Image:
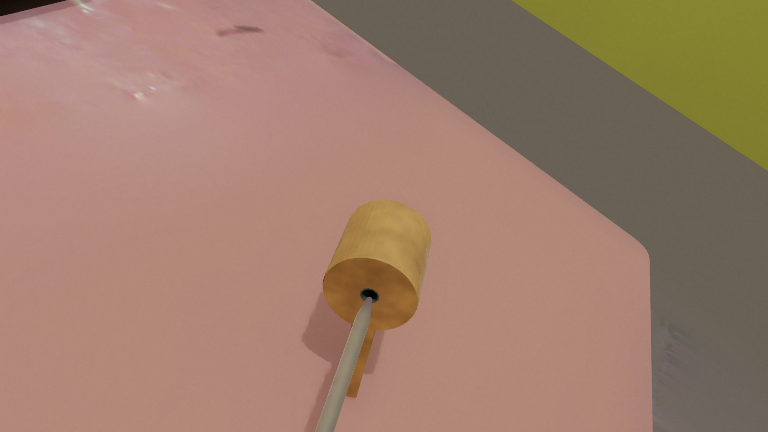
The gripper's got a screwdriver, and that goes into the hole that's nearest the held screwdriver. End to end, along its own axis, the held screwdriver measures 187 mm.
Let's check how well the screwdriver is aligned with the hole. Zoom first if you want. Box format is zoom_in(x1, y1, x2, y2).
zoom_in(290, 220, 440, 370)
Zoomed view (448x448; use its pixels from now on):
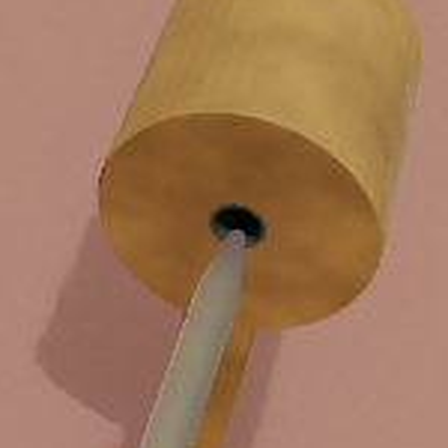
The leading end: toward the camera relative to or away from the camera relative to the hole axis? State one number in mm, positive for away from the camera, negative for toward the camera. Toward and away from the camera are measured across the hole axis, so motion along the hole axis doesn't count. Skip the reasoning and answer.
-2
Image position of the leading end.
x=237, y=235
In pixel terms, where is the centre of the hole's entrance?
x=237, y=226
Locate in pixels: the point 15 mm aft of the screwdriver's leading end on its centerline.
x=198, y=351
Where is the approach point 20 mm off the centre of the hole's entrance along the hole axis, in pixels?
x=188, y=377
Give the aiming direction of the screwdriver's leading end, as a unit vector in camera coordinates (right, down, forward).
[0.21, -0.58, 0.79]
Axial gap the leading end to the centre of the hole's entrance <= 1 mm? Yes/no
no
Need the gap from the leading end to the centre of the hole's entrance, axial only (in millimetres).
3 mm
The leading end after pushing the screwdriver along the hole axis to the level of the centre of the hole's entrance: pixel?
x=245, y=211
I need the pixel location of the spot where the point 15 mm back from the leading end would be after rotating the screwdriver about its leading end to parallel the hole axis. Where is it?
x=201, y=349
